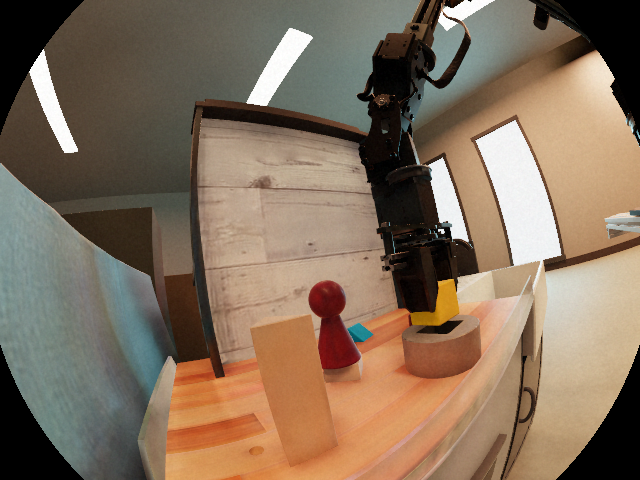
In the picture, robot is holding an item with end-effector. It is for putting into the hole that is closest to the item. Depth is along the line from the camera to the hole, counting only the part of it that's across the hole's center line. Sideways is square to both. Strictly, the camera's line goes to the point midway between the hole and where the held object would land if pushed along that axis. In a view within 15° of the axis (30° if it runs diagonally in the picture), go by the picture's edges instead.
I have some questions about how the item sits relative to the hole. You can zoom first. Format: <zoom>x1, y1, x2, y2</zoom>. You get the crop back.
<zoom>380, 250, 490, 360</zoom>
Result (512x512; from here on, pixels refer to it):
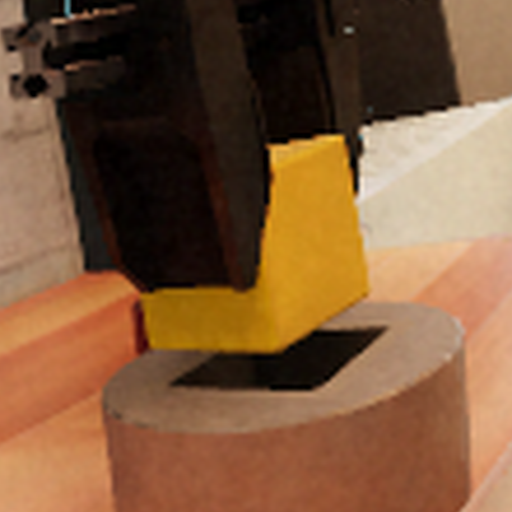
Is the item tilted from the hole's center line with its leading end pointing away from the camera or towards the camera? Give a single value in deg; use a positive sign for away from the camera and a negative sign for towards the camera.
-0.6
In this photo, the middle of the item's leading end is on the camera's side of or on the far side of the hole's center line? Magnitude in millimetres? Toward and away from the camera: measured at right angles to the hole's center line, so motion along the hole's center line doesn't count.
Hard to tell from this view: probably between 2 mm to the camera's side and 10 mm to the far side. I'd look again from closer, or from another side.
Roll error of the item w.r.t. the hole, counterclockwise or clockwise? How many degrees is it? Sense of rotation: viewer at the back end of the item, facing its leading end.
7.3° clockwise
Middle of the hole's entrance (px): [280, 358]
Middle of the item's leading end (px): [262, 324]
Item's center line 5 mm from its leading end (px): [257, 297]
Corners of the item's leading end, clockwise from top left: [146, 351], [248, 299], [374, 294], [279, 354]
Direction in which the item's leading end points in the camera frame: [0.20, 0.96, -0.18]
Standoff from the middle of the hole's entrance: 6 mm
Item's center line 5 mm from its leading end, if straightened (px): [258, 297]
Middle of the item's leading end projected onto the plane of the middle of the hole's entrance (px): [266, 358]
